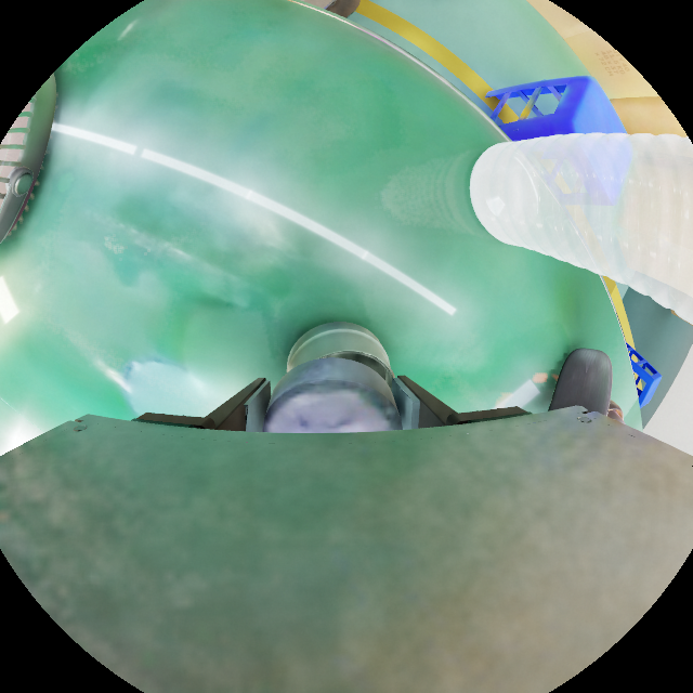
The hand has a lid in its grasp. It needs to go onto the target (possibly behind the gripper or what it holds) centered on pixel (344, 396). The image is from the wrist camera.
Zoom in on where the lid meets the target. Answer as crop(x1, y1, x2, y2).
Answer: crop(180, 290, 450, 560)
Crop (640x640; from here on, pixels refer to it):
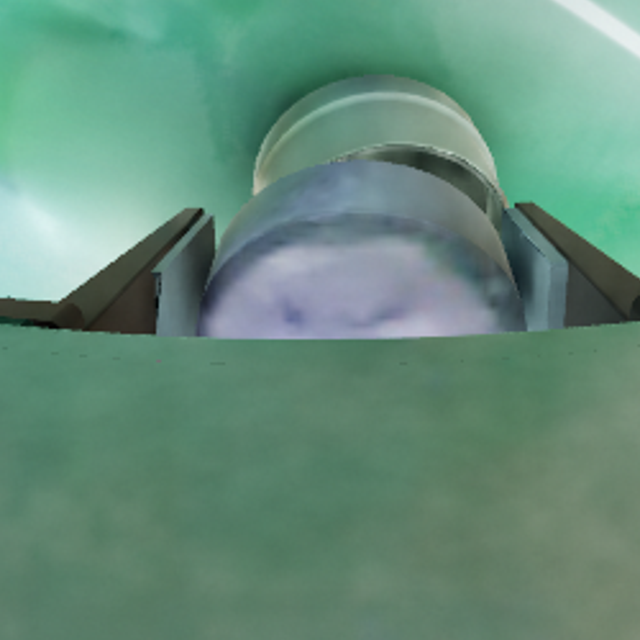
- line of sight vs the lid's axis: 39°
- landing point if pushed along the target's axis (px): [353, 255]
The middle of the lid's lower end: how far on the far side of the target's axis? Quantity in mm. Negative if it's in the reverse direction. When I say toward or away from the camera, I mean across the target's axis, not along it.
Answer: -1.7
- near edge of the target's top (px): [367, 142]
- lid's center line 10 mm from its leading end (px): [360, 324]
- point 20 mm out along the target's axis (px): [405, 313]
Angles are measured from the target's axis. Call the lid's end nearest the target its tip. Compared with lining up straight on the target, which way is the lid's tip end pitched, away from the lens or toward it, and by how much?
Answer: Away from the lens, 4°
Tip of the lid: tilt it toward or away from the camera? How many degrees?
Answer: Toward, 4°
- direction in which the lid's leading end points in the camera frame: [-0.05, -0.42, 0.91]
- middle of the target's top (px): [389, 253]
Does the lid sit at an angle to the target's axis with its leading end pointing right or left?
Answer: right
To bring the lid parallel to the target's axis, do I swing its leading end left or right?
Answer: left
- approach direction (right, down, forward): [-0.17, -0.46, 0.87]
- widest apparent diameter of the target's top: 255 px
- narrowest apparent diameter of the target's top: 199 px
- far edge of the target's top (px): [407, 340]
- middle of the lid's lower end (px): [360, 292]
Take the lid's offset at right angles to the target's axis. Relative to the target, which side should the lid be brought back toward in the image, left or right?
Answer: Right
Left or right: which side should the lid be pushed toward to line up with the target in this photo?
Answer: right
